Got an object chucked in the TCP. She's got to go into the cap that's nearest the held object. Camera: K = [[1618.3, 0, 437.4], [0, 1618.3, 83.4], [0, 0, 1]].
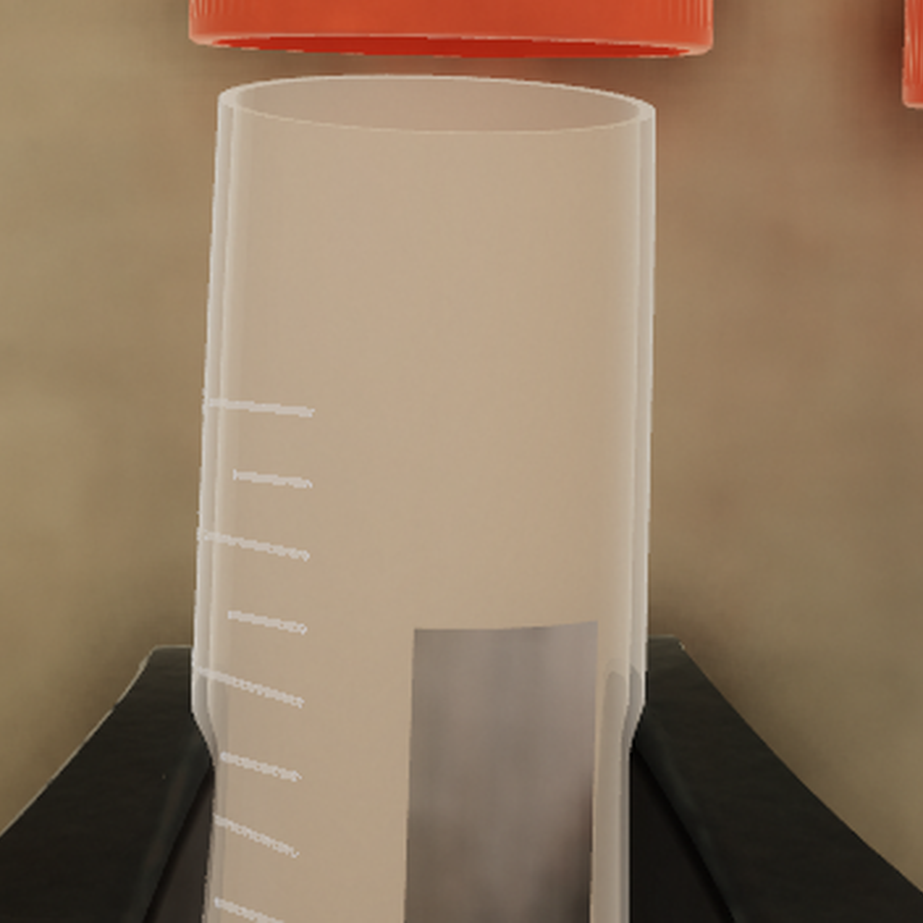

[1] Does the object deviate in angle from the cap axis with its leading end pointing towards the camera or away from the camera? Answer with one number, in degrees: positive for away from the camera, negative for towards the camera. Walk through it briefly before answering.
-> Leading end at [437, 108]
50 mm back along its center line: [412, 878]
If it were straight, that would be at [422, 840]
The difference has a component of 44.2 px towards the camera
At about 6.96 px/mm, that's 44.2 / 6.96 = 6.4 mm
Its back end leans asin(6.4 / 50) = 7° that way, so its leading end points away from the camera
=> 7
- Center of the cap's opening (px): [449, 47]
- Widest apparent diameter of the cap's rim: 480 px
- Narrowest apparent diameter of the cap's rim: 19 px
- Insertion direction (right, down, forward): [0.02, -1.00, 0.02]
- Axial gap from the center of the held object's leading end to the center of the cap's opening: 4.1 mm
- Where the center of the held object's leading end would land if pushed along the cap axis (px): [438, 48]
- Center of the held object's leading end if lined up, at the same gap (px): [448, 108]
